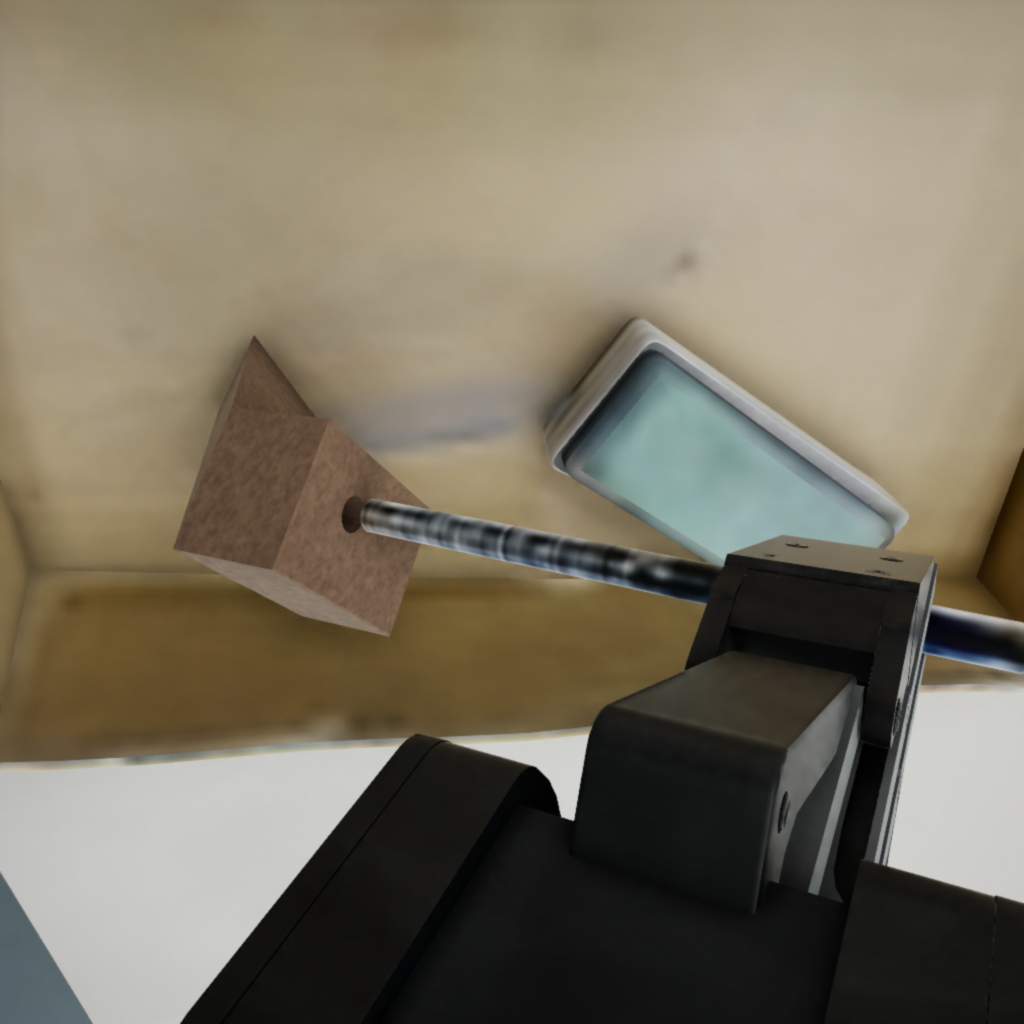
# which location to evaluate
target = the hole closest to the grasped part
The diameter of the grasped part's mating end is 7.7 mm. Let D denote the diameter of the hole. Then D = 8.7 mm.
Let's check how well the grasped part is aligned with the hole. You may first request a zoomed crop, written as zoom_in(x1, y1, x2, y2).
zoom_in(300, 410, 490, 600)
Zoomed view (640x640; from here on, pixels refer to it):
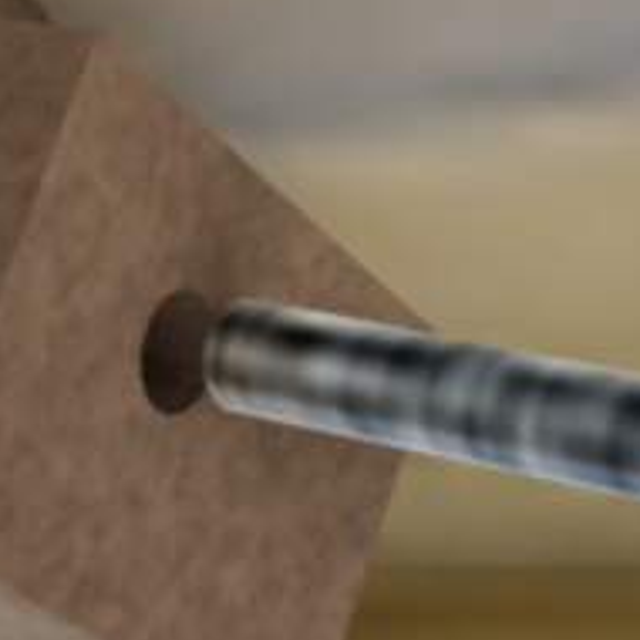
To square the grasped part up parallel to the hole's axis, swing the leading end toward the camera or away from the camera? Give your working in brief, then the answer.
If it were straight, the grasped part would be seen about 56° from end-on
It's seen about 52° from end-on
Its tail end leans 56 - 52 = 4° toward the camera, so its leading end points away from the camera
So: toward
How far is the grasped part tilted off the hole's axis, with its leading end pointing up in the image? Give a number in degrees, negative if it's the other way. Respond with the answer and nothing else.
+2
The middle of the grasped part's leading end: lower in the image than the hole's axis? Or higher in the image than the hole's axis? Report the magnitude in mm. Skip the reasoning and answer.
0.6 mm higher
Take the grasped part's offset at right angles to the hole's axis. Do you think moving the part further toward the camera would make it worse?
No
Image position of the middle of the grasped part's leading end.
(230, 352)
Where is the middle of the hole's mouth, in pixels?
(179, 351)
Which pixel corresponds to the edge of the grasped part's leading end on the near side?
(194, 346)
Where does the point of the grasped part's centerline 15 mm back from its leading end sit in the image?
(407, 388)
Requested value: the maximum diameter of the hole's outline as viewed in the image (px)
128
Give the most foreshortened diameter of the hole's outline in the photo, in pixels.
74
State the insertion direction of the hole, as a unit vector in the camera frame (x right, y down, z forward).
[-0.89, -0.14, 0.43]
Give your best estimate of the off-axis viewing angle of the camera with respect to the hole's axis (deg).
55
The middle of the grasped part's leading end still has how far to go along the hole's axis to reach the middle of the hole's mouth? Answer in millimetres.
3.1 mm
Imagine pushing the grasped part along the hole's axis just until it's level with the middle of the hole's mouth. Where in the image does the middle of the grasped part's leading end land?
(193, 346)
